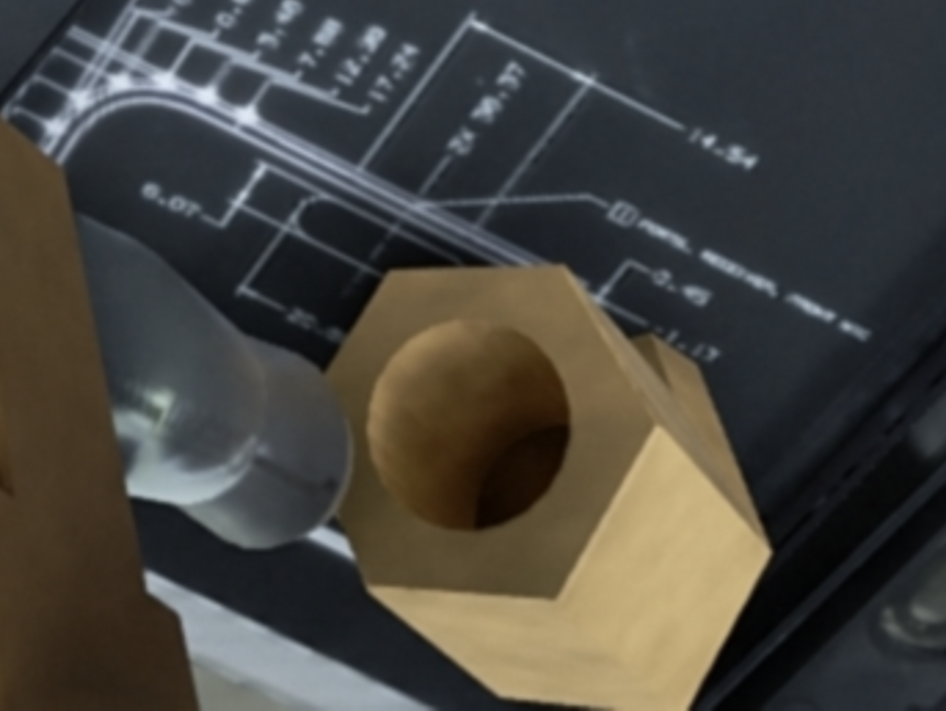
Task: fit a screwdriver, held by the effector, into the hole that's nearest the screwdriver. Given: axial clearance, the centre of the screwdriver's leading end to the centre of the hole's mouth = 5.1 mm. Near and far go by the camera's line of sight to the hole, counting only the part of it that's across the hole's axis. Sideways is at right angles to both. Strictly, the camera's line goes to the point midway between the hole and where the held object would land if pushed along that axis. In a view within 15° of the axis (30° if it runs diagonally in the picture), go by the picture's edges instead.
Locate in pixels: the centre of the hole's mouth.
(465, 421)
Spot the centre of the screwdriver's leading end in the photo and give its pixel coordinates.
(285, 457)
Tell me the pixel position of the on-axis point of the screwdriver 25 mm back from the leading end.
(139, 382)
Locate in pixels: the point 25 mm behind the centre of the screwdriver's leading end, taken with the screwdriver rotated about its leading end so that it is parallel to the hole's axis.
(161, 352)
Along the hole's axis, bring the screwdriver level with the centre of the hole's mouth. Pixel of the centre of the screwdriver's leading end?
(308, 476)
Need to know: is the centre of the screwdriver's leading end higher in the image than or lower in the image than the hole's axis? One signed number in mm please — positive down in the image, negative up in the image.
+15
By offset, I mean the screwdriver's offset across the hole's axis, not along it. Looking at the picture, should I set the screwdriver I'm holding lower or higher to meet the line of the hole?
higher
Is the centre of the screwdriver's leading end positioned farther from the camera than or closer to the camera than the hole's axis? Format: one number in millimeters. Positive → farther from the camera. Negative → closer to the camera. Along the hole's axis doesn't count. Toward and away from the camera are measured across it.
+9
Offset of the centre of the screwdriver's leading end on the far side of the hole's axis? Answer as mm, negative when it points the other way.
+9
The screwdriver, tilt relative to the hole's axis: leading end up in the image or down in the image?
up
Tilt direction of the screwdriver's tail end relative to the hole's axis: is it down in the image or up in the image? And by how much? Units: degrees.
down, 8°
